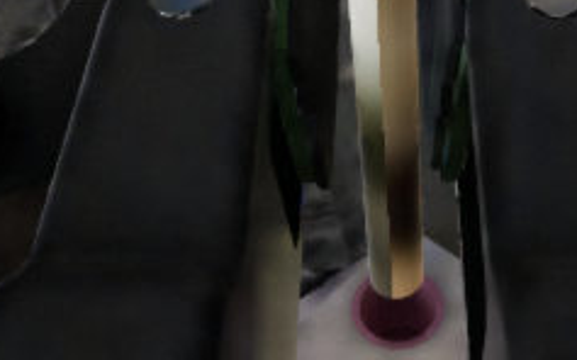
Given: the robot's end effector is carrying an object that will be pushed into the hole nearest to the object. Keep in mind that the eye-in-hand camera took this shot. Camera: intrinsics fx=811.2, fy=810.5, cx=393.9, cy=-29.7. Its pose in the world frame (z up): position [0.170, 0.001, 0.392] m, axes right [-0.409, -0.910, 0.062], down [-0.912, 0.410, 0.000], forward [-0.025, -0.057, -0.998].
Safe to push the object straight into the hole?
Yes. It's lined up and straight, so push it straight in.

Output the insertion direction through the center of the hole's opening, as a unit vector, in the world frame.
[-0.81, 0.28, -0.52]

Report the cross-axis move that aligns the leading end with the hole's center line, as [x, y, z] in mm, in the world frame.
[0.0, 0.2, 0.0]

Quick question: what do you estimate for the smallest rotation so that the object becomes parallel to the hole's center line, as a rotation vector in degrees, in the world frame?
[-1, -1, 1]
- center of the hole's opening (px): (397, 306)
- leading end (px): (396, 276)
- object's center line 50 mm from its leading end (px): (384, 23)
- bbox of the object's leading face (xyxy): [369, 254, 423, 299]
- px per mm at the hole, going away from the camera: 5.1
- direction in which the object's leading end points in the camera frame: [0.03, 0.87, 0.50]
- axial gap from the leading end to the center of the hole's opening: 7.8 mm
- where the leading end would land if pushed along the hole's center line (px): (398, 306)
